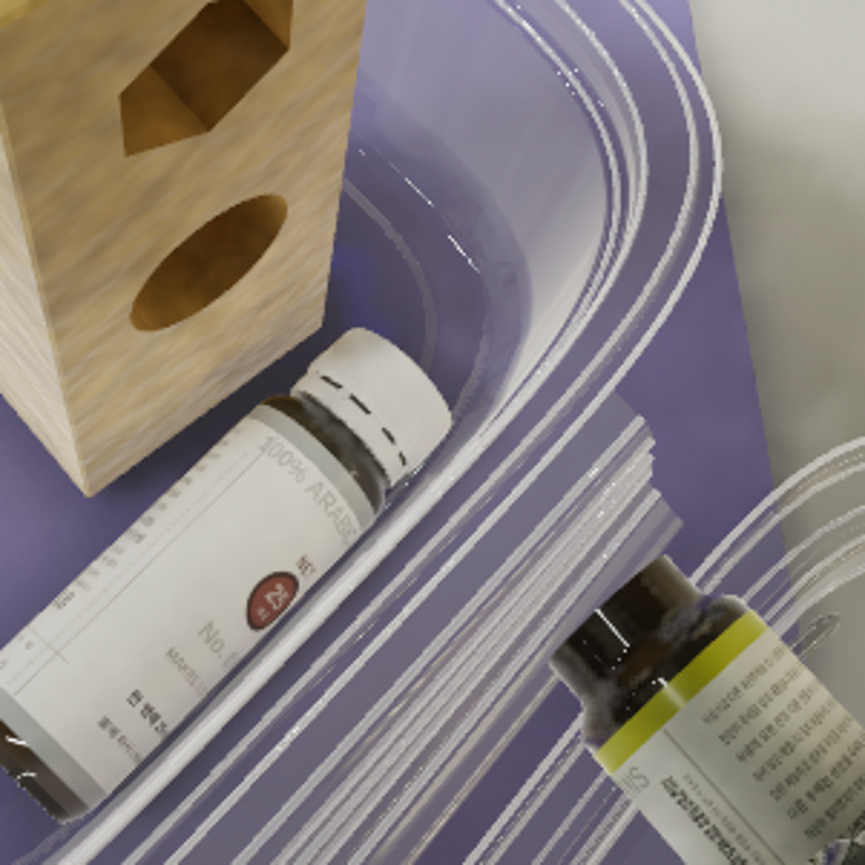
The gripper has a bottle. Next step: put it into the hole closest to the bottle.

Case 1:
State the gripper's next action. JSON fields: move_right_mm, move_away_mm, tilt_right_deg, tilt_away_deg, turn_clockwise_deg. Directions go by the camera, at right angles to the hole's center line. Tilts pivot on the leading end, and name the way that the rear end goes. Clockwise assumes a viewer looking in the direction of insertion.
{"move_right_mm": -8.0, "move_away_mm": 9.9, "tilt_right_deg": 0, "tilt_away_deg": 2, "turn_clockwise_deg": 0}

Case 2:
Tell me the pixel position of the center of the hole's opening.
[211, 263]

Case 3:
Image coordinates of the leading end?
[606, 608]

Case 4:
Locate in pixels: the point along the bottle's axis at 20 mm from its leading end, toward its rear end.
[729, 744]

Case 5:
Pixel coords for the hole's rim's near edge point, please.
[186, 238]

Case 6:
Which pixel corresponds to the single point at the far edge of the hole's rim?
[233, 285]

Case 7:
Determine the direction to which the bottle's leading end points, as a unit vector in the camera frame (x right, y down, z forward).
[-0.66, -0.71, 0.25]

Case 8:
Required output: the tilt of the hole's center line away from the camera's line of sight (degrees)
70

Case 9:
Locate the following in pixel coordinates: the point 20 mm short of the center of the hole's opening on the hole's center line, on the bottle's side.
[311, 378]

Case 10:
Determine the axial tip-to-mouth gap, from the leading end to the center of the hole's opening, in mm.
65.7

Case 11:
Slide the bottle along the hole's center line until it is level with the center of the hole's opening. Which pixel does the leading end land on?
[241, 200]

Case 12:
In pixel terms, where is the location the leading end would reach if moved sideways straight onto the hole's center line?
[558, 658]

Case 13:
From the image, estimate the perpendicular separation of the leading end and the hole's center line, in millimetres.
12.7
